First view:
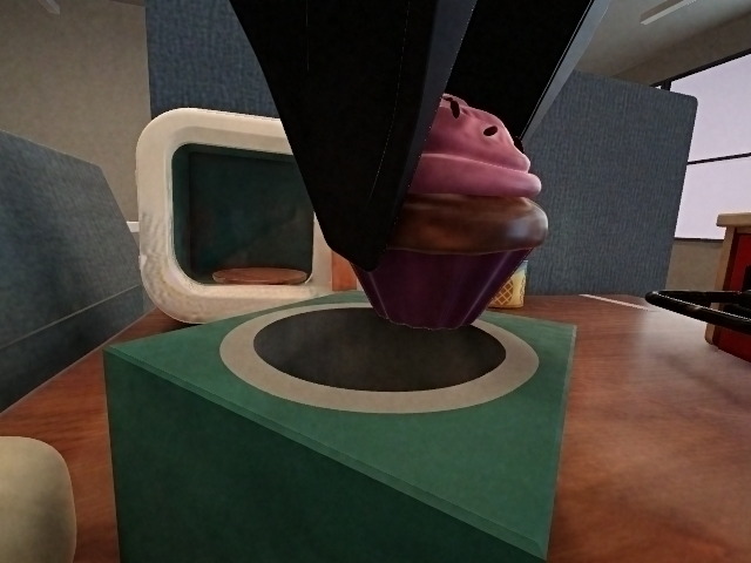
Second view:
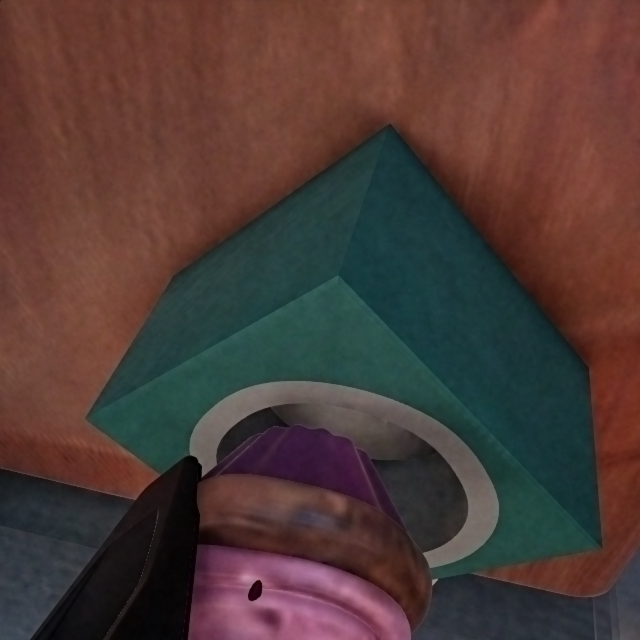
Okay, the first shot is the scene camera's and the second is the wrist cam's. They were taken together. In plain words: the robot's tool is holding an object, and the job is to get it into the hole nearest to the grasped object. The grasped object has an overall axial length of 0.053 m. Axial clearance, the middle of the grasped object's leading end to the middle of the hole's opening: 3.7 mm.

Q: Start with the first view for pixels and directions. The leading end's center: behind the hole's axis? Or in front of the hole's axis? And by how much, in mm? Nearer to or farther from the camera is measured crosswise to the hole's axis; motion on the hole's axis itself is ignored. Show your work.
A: The first view: leading end at (424, 313), hole at (379, 335)
The second view: leading end at (309, 461), hole at (339, 489)
Let g be the gap along the axis, d the offset away from the first view's camera, and s the offset to the right in the first view
s ≈ 10.9 mm
In the first view it looks 6.5 mm out along the axis: 0.95 g + 0.31 d - 0.02 s = 6.5
In the second view it looks -7.3 mm across the axis (right is positive): -0.97 d + 0.26 s = -7.3
Solving: g = 3.7 mm, d = 10.4 mm
Final answer: 10.4 mm behind
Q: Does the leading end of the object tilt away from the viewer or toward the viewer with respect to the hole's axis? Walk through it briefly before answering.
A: If it were straight, the object would be seen about 76° from end-on
It's seen about 72° from end-on
Its rear end leans 76 - 72 = 4° toward the viewer, so its leading end points away from the viewer
Final answer: Away
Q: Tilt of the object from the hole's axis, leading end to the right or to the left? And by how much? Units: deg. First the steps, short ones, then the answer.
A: Leading end at (424, 313)
50 mm back along its center line: (441, 108)
If it were straight, that would be at (438, 113)
The difference has a component of 2.0 px to the right
At about 4.25 px/mm, that's 2.0 / 4.25 = 0.5 mm
Its rear end leans asin(0.5 / 50) = 1° that way, so its leading end points to the left
Final answer: 1° left
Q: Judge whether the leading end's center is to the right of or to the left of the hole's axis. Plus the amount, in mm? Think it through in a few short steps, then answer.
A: Leading end at (424, 313), hole at (379, 335)
Gap along the axis ≈ 3.7 mm
Pushed straight in, it lands at (423, 326)
Its miss has a component of 43.1 px to the right
Scale that way ≈ 3.95 px/mm
Offset = 43.1 / 3.95 = 10.9 mm
Final answer: 10.9 mm right
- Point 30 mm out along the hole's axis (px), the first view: (385, 208)
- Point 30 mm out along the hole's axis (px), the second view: (306, 621)
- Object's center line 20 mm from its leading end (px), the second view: (291, 551)
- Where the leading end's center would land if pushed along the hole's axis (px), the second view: (313, 447)
